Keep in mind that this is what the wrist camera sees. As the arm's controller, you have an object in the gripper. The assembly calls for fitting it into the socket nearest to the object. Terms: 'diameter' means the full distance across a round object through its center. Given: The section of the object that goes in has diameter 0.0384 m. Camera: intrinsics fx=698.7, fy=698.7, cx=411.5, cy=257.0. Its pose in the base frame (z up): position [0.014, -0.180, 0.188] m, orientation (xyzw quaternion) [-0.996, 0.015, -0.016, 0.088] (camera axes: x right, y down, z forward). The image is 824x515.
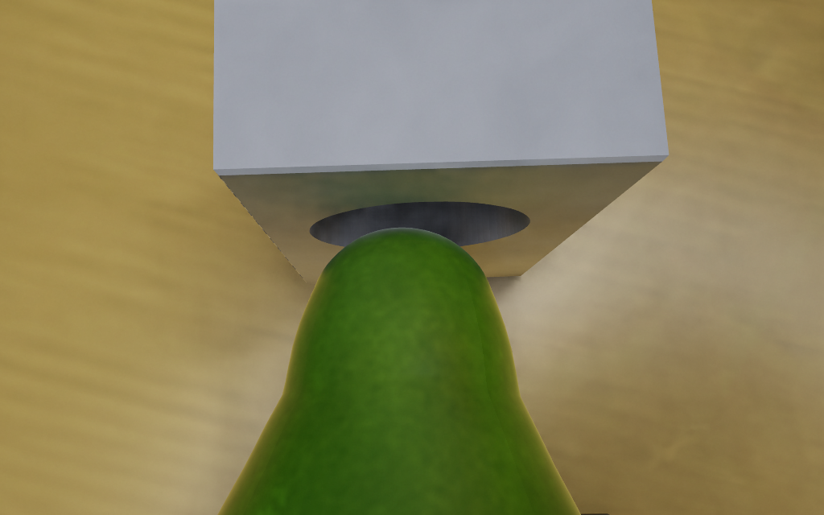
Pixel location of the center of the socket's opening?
[419, 229]
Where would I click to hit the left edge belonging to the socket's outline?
[310, 234]
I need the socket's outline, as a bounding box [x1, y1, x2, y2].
[309, 201, 530, 250]
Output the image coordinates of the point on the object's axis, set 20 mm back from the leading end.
[401, 352]
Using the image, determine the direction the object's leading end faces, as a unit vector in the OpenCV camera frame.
[0.01, -0.97, 0.26]
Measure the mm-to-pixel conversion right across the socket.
5.5
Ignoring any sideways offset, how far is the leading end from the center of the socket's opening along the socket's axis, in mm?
2.3 mm
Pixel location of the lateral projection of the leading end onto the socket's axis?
[420, 242]
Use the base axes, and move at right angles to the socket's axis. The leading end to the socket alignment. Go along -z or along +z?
-z
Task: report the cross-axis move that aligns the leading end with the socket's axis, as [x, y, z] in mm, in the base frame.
[3.2, 0.0, -7.0]
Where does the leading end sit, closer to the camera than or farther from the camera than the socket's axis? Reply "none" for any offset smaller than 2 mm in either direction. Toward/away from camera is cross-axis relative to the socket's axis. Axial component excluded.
closer
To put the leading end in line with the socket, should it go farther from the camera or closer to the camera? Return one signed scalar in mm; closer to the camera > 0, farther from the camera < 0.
-7.1
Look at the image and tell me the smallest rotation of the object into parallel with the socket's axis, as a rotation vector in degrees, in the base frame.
[5, 0, 3]
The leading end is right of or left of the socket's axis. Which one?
left
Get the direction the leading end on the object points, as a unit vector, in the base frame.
[0.04, 1.00, -0.09]
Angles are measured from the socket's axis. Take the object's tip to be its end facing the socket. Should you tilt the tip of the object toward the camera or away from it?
toward
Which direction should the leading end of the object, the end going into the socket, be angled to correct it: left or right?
left
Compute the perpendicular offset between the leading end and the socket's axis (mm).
7.7
